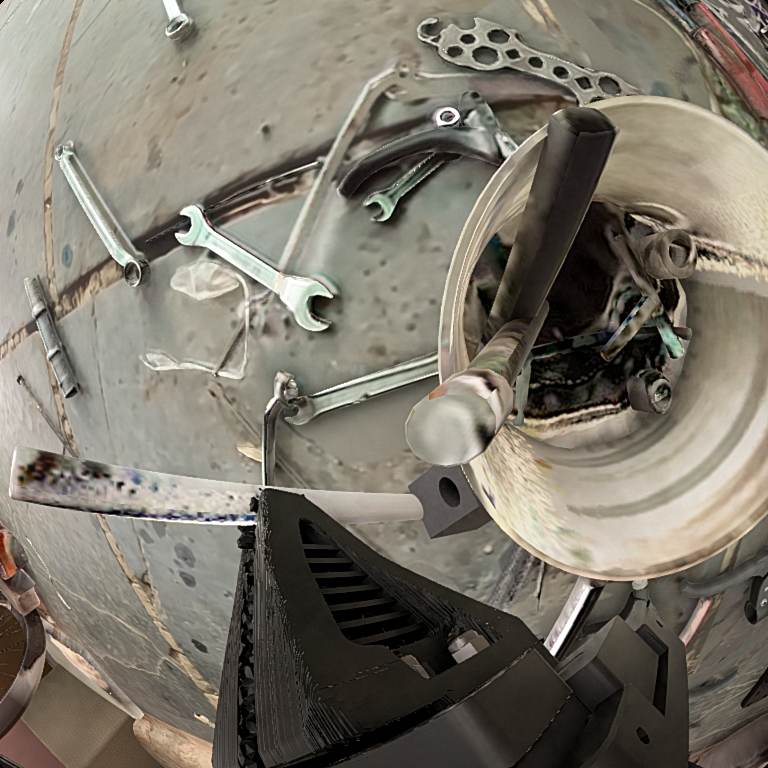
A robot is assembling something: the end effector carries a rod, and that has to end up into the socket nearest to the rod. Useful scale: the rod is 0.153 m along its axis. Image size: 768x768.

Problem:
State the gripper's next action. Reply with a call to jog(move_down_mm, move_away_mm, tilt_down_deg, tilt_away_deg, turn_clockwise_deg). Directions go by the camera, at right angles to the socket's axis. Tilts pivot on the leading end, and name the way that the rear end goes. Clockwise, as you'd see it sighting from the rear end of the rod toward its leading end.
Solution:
jog(-5.7, -3.9, 2, 10, 0)
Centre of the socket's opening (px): [449, 492]
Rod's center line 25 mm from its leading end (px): [383, 507]
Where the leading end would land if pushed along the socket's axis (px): [443, 504]
